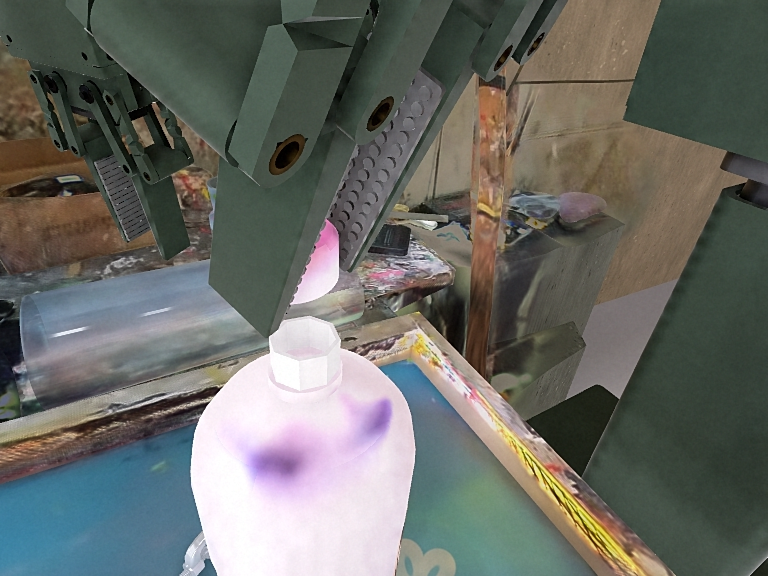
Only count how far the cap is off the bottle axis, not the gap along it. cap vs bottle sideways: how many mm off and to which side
2.9 mm, left
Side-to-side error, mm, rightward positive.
-2.9 mm
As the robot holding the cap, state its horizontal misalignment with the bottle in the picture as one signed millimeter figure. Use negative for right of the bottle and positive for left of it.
+2.9 mm
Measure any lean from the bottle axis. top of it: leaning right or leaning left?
left
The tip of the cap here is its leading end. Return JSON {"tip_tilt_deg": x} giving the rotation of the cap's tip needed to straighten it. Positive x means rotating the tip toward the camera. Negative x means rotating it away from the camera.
{"tip_tilt_deg": 5}
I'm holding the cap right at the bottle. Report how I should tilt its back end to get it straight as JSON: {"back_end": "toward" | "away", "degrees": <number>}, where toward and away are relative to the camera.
{"back_end": "away", "degrees": 5}
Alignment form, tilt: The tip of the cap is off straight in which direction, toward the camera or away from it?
The tip is off straight by 5° away from the camera.
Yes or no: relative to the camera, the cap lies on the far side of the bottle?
Yes
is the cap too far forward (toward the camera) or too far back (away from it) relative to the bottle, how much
too far back, 5.9 mm
